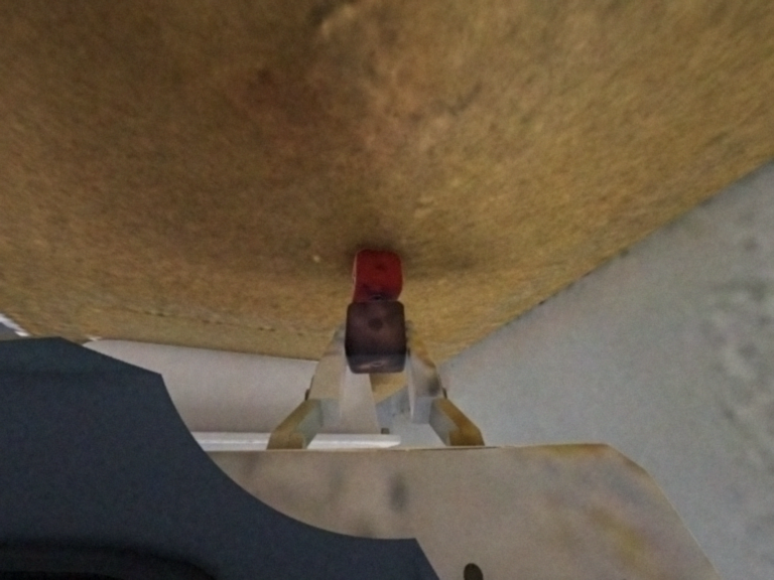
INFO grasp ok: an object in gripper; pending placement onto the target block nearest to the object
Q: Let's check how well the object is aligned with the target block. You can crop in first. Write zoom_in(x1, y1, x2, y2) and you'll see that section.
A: zoom_in(330, 270, 460, 400)
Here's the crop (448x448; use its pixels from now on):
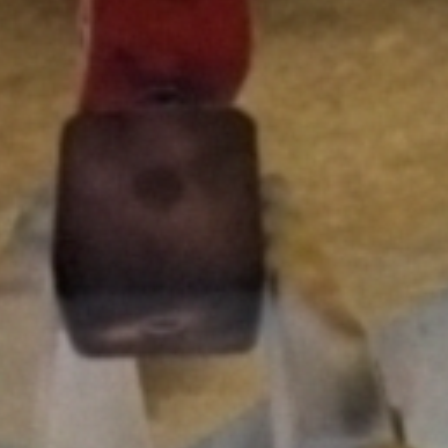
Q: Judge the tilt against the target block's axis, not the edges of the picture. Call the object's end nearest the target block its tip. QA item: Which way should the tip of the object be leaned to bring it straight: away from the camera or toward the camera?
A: The tip should be leaned 3° toward the camera.
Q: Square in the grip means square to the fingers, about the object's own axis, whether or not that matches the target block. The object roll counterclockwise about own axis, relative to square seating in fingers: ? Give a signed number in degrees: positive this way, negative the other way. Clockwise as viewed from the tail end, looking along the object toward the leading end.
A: +3
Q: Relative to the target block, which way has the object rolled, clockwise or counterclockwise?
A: Counterclockwise
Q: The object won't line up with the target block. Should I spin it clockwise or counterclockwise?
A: Spin it 12° clockwise.
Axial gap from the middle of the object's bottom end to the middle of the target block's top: 15 mm
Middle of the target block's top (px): (161, 99)
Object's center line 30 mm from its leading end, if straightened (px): (165, 299)
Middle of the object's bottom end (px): (161, 151)
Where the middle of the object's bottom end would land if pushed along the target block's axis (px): (160, 86)
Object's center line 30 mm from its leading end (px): (162, 296)
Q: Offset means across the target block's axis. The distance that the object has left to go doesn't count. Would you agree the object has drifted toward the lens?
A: Yes
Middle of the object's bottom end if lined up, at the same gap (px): (162, 164)
